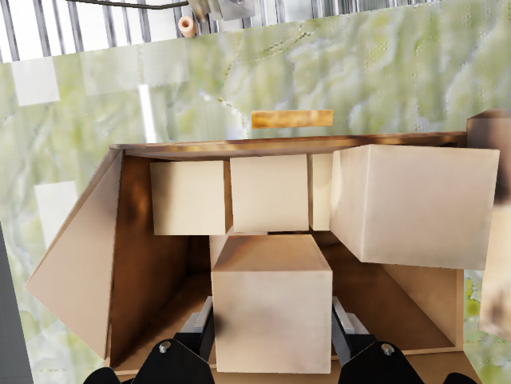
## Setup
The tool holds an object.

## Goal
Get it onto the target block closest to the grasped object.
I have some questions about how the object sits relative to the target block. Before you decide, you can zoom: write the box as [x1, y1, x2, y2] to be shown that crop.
[170, 144, 410, 384]
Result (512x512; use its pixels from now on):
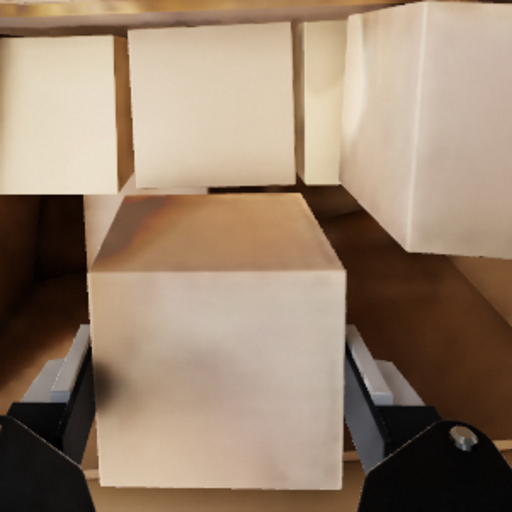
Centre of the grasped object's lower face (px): [213, 272]
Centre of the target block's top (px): [146, 227]
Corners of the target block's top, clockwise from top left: [80, 169], [207, 166], [211, 285], [87, 285]
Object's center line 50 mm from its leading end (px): [217, 370]
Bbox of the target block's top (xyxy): [80, 166, 211, 285]
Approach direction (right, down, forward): [0.06, -0.09, 0.99]
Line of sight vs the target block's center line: 21 deg
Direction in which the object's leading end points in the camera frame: [0.04, -0.15, 0.99]

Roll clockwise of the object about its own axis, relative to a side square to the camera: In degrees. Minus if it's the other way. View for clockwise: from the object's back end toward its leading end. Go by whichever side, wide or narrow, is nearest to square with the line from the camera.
+1

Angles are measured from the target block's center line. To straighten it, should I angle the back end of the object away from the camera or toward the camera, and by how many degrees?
Toward the camera, 3 degrees

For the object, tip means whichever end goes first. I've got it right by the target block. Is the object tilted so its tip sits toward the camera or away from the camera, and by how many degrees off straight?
Tip toward the camera, 3°

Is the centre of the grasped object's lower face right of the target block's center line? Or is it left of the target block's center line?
Right

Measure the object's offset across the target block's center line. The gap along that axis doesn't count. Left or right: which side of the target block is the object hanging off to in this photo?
right

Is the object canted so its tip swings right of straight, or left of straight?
Left

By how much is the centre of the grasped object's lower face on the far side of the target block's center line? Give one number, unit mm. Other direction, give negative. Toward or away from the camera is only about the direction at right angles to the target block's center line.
-8.0
